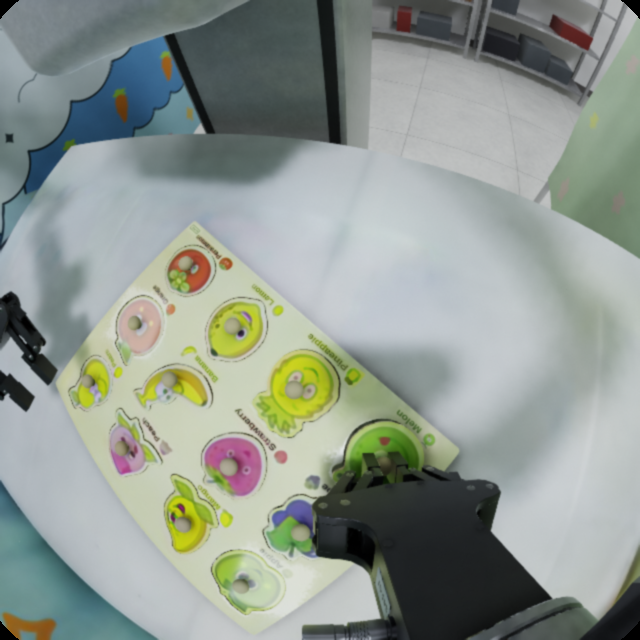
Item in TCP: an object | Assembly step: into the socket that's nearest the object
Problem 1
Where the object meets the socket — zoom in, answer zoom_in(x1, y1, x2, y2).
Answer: zoom_in(320, 370, 480, 530)
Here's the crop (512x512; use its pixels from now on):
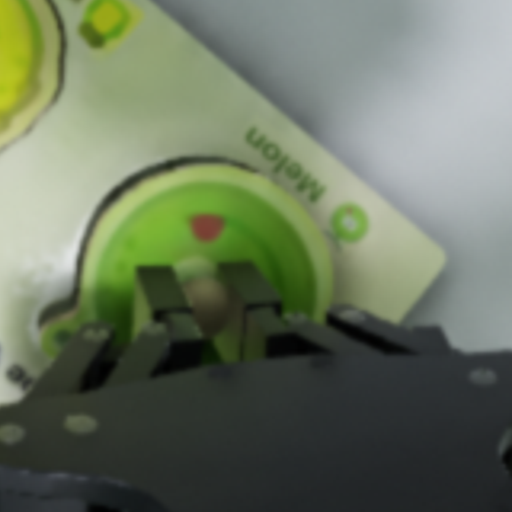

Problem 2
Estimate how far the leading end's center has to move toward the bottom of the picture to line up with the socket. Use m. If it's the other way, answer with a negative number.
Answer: -0.001

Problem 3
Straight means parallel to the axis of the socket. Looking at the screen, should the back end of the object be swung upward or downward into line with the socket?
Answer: upward

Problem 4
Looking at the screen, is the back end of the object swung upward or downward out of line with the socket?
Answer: downward

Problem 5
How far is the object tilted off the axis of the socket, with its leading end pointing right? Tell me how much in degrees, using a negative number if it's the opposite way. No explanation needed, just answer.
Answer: -6

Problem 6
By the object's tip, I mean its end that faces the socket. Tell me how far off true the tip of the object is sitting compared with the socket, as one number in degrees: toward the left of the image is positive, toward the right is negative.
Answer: 6°

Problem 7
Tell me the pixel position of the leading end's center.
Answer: (186, 311)

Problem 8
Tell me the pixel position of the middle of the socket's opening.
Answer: (183, 303)

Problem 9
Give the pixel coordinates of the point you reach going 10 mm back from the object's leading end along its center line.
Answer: (197, 325)

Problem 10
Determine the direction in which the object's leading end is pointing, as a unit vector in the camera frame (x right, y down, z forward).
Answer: [-0.03, 0.19, 0.98]

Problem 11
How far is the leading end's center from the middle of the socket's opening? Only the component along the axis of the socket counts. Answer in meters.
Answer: Can't tell exactly from nearly end-on: roughly 0.000 to 0.011 m. A look from the side would help.

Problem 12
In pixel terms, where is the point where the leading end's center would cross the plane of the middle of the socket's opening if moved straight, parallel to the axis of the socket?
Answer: (183, 306)

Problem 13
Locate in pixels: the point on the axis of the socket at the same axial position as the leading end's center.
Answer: (186, 307)

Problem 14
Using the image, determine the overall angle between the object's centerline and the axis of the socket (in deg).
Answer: 10
